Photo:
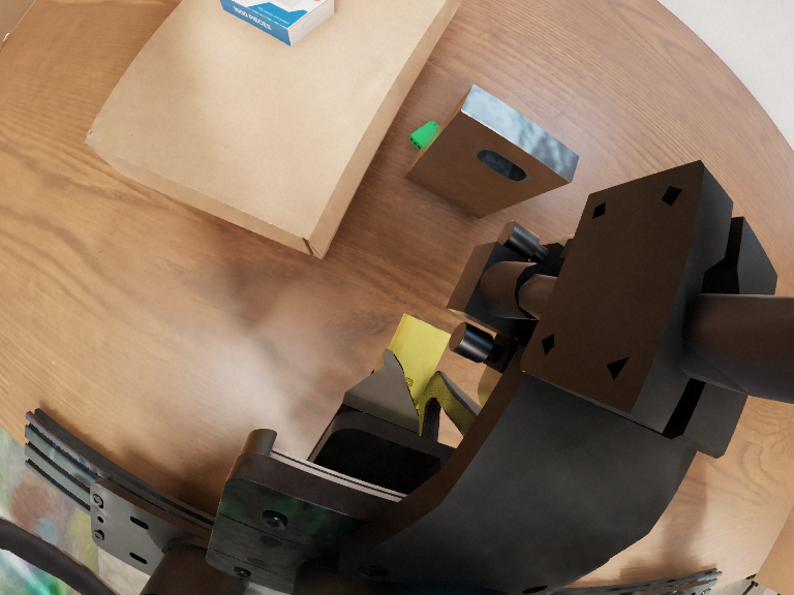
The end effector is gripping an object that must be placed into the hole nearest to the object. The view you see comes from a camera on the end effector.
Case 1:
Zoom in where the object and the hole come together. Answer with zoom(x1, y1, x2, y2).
zoom(350, 100, 670, 420)
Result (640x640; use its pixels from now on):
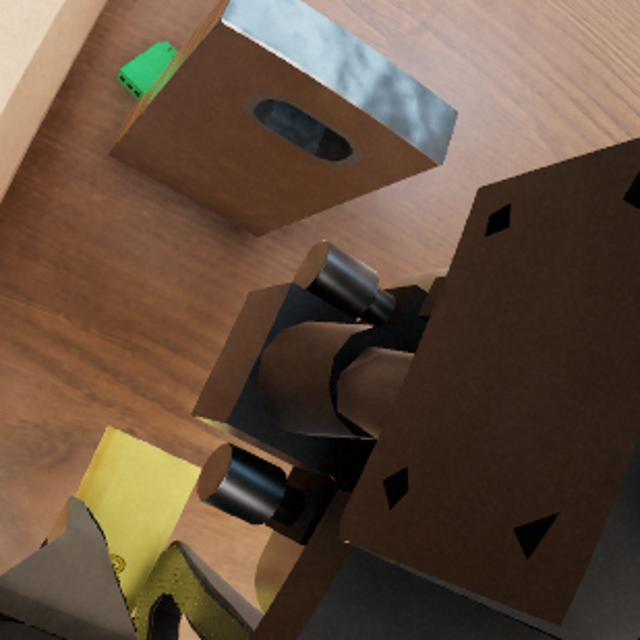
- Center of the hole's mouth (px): [303, 131]
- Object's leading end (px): [154, 447]
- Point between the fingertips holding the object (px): [115, 540]
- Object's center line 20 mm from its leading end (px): [118, 524]
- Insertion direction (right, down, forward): [0.42, -0.91, 0.06]
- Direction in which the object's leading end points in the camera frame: [0.42, -0.90, 0.05]
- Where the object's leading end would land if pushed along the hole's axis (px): [288, 140]
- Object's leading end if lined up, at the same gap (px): [165, 450]

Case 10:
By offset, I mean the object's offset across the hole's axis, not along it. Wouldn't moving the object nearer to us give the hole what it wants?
Yes

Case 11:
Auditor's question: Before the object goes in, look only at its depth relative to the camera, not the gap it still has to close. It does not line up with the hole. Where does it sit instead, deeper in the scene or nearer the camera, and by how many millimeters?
Deeper in the scene, 7.8 mm

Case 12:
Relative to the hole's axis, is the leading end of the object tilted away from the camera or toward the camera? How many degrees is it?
Toward, 0.7 deg
